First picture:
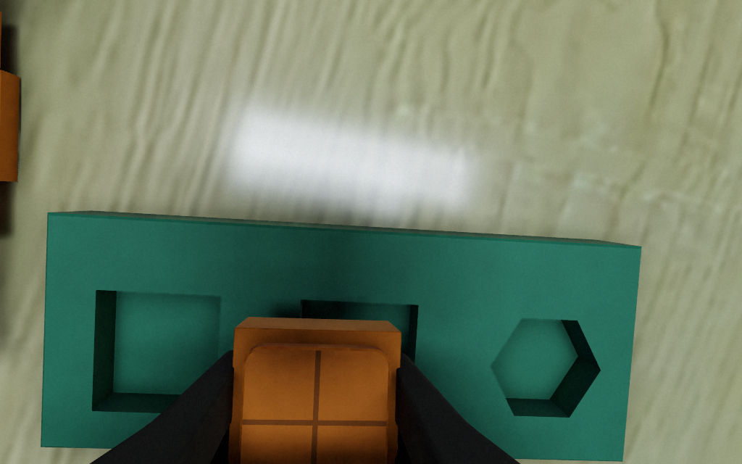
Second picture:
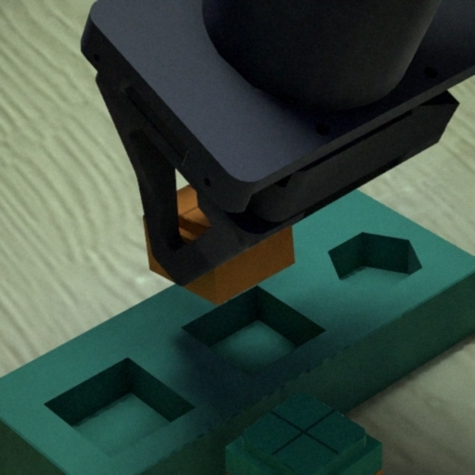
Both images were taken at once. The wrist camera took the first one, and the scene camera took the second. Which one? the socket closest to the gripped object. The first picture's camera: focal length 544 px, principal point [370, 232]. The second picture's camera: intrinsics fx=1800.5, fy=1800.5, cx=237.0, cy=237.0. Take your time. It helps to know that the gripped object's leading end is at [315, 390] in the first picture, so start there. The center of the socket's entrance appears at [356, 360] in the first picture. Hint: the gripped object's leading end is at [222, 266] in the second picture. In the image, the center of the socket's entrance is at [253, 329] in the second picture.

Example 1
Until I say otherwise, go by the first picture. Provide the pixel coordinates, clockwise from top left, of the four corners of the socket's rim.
[300, 299], [418, 305], [410, 420], [294, 417]

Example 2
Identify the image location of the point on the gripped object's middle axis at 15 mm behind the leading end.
[315, 409]

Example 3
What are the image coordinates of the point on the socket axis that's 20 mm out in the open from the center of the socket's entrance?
[360, 385]

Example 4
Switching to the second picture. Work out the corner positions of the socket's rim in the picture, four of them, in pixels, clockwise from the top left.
[180, 327], [257, 285], [326, 330], [249, 375]

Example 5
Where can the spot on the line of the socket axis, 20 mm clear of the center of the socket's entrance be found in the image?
[252, 278]

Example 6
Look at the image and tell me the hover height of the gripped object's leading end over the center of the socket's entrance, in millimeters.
29.1

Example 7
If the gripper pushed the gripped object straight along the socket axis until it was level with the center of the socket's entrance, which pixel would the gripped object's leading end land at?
[225, 341]

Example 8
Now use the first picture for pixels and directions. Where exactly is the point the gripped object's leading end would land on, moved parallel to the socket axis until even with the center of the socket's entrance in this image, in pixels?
[318, 354]

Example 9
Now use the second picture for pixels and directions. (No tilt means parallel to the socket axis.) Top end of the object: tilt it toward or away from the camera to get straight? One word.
toward

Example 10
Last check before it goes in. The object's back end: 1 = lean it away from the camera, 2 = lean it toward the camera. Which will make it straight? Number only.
2

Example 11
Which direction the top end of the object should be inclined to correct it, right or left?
It should be inclined to the right.

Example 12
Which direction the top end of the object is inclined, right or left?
It is inclined to the left.

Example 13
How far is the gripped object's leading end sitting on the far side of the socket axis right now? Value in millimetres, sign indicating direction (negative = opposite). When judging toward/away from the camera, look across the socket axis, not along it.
-5.7
